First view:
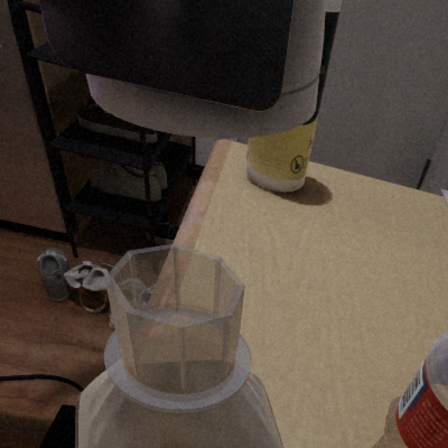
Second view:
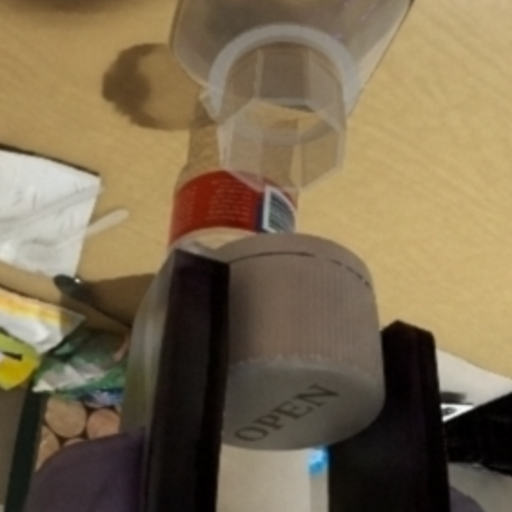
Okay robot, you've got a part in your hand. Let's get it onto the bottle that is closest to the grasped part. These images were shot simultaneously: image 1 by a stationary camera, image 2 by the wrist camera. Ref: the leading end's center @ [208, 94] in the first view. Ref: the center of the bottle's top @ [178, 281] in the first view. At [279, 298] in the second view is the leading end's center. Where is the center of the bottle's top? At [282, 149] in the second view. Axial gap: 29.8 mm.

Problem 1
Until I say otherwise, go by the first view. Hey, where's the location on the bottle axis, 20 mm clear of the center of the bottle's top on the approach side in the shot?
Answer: [173, 170]
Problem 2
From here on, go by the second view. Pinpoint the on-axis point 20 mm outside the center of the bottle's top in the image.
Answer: [279, 229]
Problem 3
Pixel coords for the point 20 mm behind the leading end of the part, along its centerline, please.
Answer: [283, 408]
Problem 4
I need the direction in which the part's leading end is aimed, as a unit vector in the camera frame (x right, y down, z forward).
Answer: [-0.06, -0.78, 0.63]
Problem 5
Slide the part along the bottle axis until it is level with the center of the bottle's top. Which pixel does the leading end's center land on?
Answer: [282, 170]
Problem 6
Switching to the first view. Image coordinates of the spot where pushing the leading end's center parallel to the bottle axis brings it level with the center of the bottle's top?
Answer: [204, 276]
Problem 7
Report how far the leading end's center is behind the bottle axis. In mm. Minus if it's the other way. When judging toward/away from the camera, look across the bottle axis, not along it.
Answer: 2
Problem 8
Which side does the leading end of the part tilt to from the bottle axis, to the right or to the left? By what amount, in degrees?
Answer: right, 6 degrees
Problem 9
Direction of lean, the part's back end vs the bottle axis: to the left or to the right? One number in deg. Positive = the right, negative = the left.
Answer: -6
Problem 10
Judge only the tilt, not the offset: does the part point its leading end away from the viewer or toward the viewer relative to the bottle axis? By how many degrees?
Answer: 0 degrees
